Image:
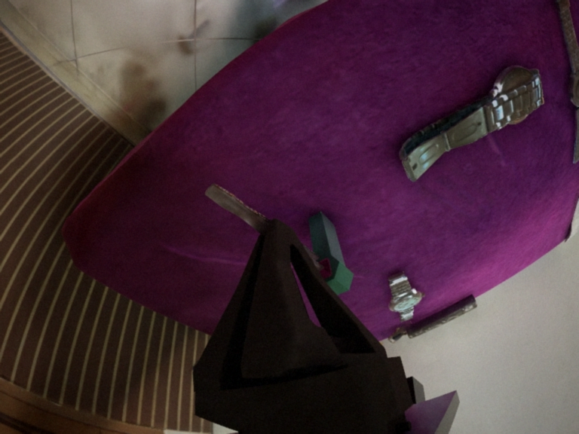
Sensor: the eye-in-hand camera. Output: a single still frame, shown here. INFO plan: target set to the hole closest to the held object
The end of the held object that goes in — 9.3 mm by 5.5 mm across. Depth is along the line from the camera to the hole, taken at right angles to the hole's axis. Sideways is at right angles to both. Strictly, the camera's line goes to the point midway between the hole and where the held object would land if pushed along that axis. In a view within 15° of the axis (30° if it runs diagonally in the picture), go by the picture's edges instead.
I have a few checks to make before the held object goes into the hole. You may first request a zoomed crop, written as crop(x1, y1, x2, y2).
crop(270, 210, 370, 310)
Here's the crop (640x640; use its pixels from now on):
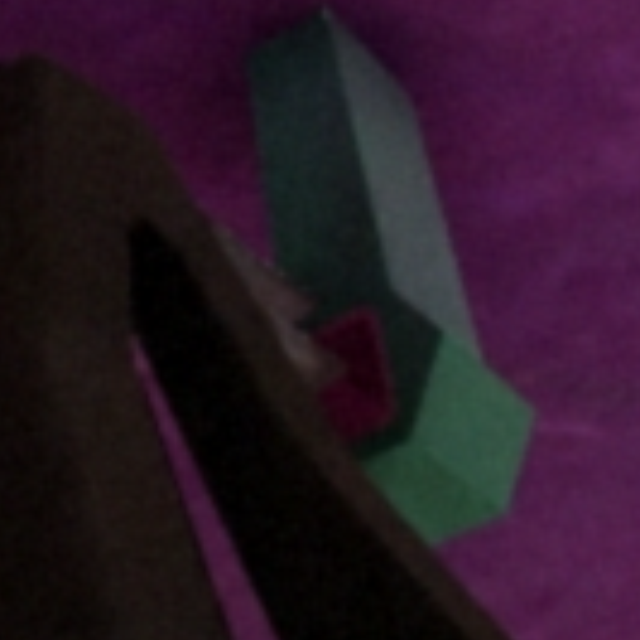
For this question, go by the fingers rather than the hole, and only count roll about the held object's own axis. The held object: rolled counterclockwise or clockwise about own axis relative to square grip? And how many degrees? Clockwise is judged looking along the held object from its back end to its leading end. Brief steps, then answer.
Across its leading end, its midline runs from (295, 365) to (336, 334)
Square in the fingers, that would run from (294, 361) to (337, 338)
So it's rolled about 11° counterclockwise
Final answer: counterclockwise, 11°
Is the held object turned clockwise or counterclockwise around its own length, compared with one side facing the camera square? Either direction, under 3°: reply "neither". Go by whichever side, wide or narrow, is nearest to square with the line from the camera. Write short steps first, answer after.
Across its leading end, its midline runs from (295, 365) to (336, 334)
Square to the camera, that would run from (300, 372) to (330, 328)
So it's rolled about 26° clockwise
Final answer: clockwise
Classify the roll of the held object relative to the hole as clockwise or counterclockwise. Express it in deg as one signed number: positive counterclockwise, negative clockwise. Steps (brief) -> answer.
Across its leading end, its midline runs from (295, 365) to (336, 334)
Matched to the hole, that would run from (294, 361) to (337, 338)
So it's rolled about 11° counterclockwise
Final answer: 11
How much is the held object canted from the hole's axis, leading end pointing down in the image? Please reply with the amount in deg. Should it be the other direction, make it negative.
-3
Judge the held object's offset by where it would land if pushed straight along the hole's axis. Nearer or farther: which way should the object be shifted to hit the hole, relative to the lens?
Nearer
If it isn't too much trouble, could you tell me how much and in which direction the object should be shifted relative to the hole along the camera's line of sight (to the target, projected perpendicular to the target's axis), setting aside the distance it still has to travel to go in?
3.5 mm toward the camera
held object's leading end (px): (315, 350)
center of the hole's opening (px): (345, 379)
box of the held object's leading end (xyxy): [281, 300, 351, 401]
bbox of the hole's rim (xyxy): [304, 313, 389, 446]
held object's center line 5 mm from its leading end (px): (285, 329)
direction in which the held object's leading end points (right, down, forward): [0.64, 0.50, 0.58]
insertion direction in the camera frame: [0.61, 0.54, 0.58]
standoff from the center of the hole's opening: 1.9 mm
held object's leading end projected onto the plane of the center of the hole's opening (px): (326, 358)
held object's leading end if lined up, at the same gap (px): (334, 370)
